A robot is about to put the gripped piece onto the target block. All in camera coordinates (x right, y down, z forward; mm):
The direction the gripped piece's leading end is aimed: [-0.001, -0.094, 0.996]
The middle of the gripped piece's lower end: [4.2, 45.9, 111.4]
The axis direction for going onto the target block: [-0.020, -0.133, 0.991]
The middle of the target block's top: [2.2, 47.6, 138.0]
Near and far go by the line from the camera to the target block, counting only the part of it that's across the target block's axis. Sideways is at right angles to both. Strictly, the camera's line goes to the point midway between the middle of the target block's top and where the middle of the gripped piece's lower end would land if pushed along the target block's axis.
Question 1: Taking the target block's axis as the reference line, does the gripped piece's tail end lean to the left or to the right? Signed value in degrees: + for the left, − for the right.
1
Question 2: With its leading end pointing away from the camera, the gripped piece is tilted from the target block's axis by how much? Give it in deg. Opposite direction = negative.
2
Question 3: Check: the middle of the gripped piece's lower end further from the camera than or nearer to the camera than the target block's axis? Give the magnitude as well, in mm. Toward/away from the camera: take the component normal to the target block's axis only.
nearer, 5.1 mm
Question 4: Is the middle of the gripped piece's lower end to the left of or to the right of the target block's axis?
right
